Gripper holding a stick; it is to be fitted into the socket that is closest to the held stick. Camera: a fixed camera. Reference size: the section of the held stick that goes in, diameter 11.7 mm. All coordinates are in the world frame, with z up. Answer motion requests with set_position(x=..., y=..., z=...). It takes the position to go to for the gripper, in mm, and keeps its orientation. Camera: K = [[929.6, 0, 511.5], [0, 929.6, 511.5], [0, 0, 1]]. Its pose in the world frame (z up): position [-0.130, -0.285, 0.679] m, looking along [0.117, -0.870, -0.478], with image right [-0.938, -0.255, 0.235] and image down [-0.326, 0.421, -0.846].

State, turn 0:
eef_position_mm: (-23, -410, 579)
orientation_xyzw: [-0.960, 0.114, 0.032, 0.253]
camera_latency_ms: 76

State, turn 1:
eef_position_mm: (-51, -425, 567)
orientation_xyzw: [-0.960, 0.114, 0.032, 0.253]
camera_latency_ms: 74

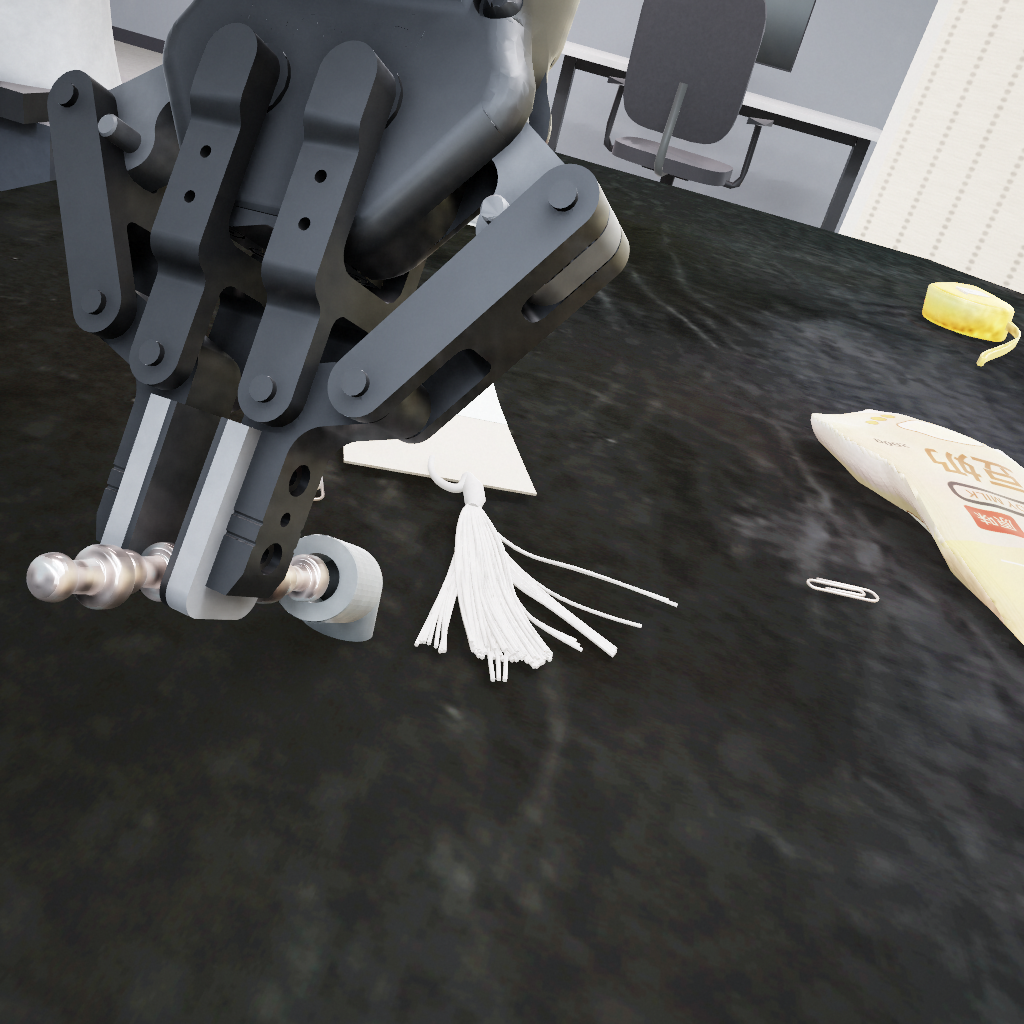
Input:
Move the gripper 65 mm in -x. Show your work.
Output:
Now at (-51, -425, 567)
Move by (-65, 0, 0)
x: -51 - 65 = -116
y: -425 + 0 = -425
z: 567 + 0 = 567
Final answer: set_position(x=-116, y=-425, z=567)
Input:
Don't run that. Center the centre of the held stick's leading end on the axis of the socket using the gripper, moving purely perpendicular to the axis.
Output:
set_position(x=-51, y=-425, z=567)
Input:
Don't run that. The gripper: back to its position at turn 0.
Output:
set_position(x=-23, y=-410, z=579)
